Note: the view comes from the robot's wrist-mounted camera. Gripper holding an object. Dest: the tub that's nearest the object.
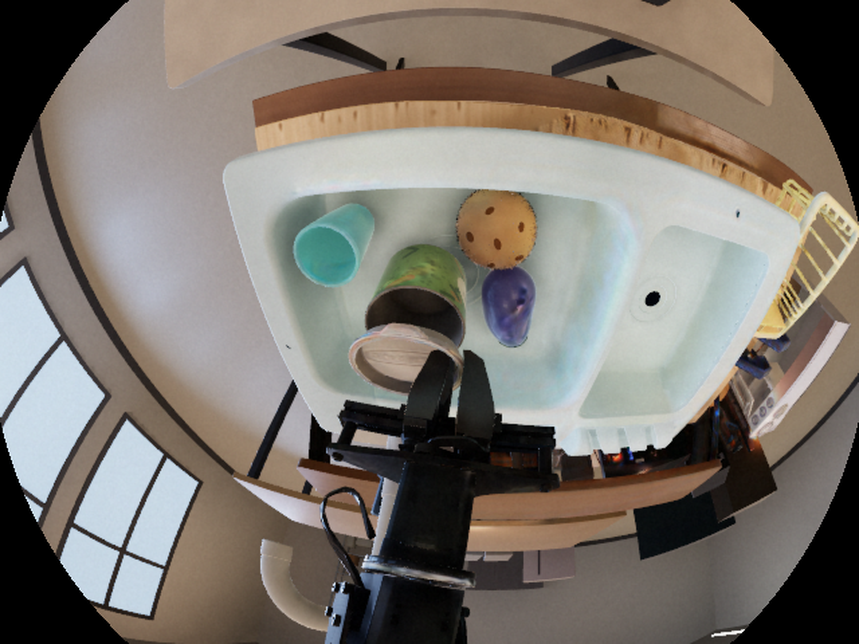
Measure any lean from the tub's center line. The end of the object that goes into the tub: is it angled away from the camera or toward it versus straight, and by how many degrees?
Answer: Toward the camera, 10°

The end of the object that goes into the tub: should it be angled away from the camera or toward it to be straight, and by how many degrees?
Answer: Away from the camera, 10°
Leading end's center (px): (409, 355)
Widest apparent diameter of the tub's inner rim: 96 px
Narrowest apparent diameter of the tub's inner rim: 72 px
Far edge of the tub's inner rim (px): (406, 360)
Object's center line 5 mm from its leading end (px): (407, 362)
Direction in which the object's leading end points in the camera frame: [0.13, -0.75, 0.65]
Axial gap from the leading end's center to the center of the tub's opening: 22.1 mm
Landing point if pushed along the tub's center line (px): (415, 329)
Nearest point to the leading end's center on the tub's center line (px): (407, 354)
